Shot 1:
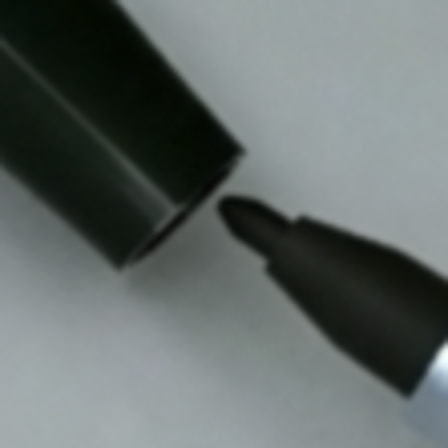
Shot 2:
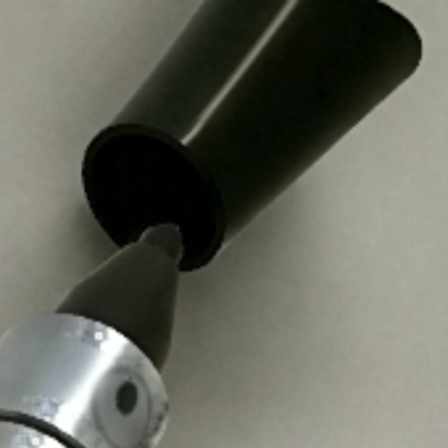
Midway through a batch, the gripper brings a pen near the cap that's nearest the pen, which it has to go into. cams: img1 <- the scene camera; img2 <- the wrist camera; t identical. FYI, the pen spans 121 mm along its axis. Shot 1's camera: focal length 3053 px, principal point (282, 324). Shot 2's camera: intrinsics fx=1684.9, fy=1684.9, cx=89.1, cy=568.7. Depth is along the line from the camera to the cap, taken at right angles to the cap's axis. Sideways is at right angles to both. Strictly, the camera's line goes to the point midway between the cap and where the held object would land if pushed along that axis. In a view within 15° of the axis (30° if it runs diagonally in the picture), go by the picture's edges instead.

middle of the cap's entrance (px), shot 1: (183, 213)
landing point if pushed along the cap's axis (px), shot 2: (179, 220)
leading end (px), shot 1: (218, 200)
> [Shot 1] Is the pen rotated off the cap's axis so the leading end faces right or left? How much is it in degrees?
left, 12.1°
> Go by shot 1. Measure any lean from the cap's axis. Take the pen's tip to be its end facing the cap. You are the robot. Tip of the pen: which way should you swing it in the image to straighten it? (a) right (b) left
a
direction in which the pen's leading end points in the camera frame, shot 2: [0.35, -0.69, 0.63]
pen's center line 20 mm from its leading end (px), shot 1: (408, 326)
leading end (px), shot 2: (172, 227)
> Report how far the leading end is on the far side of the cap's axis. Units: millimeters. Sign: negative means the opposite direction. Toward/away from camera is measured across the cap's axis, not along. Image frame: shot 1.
1
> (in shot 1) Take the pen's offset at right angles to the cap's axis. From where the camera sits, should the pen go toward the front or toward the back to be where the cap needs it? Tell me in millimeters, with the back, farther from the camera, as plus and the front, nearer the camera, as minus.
-1 mm
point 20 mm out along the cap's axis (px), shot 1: (343, 376)
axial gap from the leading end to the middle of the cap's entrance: 1 mm
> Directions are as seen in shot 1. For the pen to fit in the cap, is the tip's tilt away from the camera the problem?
Yes
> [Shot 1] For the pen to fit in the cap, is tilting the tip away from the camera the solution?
No
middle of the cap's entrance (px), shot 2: (152, 199)
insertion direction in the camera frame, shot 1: [-0.69, -0.72, 0.02]
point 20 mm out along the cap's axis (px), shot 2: (31, 321)
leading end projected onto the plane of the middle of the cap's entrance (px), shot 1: (208, 189)
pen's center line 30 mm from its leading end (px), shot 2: (52, 437)
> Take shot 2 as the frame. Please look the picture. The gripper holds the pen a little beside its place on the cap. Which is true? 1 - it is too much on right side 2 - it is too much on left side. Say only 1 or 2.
1
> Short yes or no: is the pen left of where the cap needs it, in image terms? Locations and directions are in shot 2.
No
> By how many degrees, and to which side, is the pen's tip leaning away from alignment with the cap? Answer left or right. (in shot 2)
9.3 degrees, left
